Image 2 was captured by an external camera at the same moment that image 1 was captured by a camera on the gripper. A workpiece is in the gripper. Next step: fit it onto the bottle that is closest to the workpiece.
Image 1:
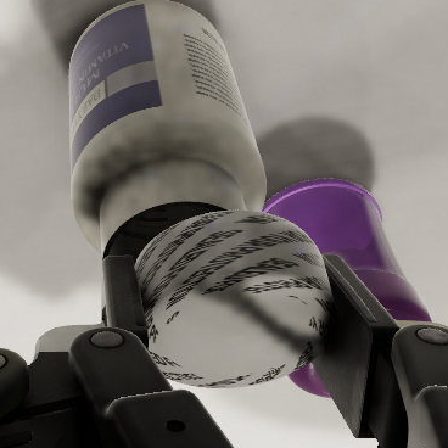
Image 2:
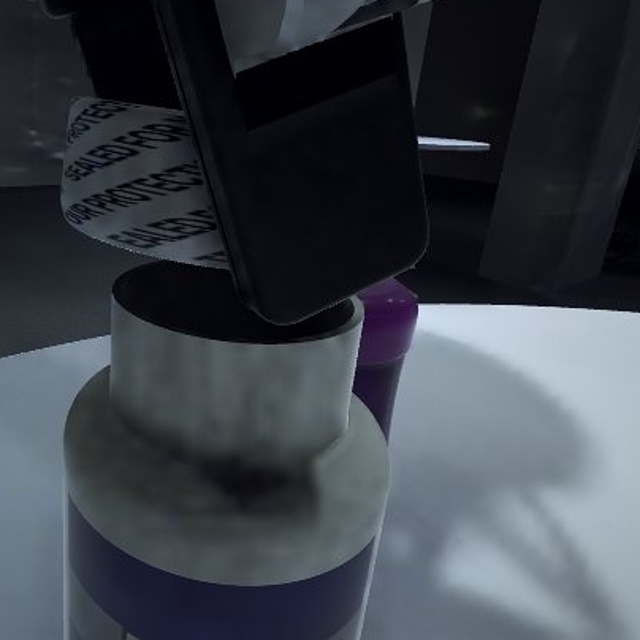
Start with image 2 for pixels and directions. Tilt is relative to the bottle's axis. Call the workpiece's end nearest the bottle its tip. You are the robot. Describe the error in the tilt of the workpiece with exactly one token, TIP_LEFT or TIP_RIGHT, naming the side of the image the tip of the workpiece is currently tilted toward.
TIP_LEFT

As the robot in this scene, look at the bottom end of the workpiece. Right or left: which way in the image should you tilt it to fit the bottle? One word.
right

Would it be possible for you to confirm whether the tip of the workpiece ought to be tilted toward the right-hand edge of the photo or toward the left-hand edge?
It ought to be tilted toward the right-hand edge.

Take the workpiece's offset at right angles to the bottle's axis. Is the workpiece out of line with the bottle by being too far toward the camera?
No

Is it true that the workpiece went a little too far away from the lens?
Yes

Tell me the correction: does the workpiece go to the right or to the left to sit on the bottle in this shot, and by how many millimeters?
To the right, 6.0 millimeters

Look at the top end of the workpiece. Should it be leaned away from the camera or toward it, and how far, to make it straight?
Toward the camera, 2 degrees
